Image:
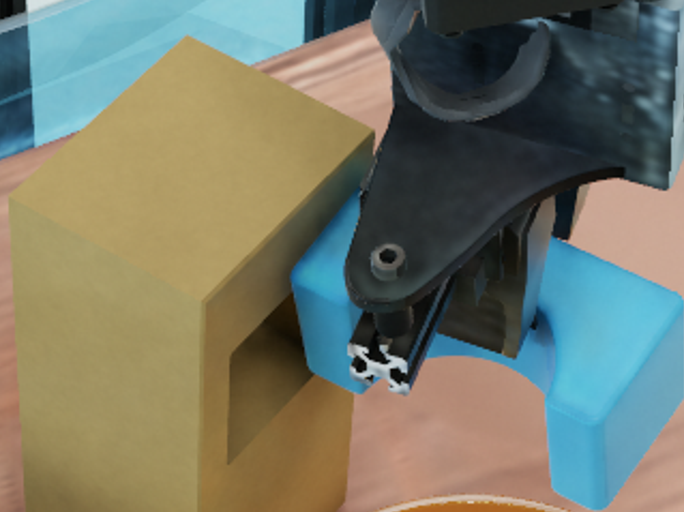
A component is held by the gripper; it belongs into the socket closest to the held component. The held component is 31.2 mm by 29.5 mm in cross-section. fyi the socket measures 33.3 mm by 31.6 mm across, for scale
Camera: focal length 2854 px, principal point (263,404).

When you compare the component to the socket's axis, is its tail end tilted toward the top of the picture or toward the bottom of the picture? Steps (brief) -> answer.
Leading end at (341,264)
50 mm back along its center line: (575,374)
If it were straight, that would be at (573,387)
The difference has a component of 11.2 px toward the top of the picture
At about 5.65 px/mm, that's 11.2 / 5.65 = 2.0 mm
Its tail end leans asin(2.0 / 50) = 2° that way, so its leading end points toward the bottom of the picture
Answer: Up
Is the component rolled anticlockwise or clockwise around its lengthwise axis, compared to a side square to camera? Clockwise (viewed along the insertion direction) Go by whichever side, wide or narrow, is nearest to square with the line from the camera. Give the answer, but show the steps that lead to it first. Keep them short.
Across its leading end, its midline runs from (294,323) to (386,206)
Square to the camera, that would run from (305,339) to (376,188)
So it's rolled about 30° clockwise
Answer: Clockwise
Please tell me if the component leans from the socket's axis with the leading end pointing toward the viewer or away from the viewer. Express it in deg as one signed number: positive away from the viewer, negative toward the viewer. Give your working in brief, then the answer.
Leading end at (341,264)
50 mm back along its center line: (575,374)
If it were straight, that would be at (573,387)
The difference has a component of 3.8 px toward the viewer
At about 1.56 px/mm, that's 3.8 / 1.56 = 2.4 mm
Its tail end leans asin(2.4 / 50) = 3° that way, so its leading end points away from the viewer
Answer: 3
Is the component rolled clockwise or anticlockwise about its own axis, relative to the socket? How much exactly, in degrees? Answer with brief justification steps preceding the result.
Across its leading end, its midline runs from (294,323) to (386,206)
Matched to the socket, that would run from (293,313) to (387,216)
So it's rolled about 10° anticlockwise
Answer: Anticlockwise, 10 deg
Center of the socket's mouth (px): (281,357)
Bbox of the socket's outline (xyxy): [226, 246, 336, 467]
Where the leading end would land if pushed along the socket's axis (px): (331,258)
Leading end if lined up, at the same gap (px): (291,363)
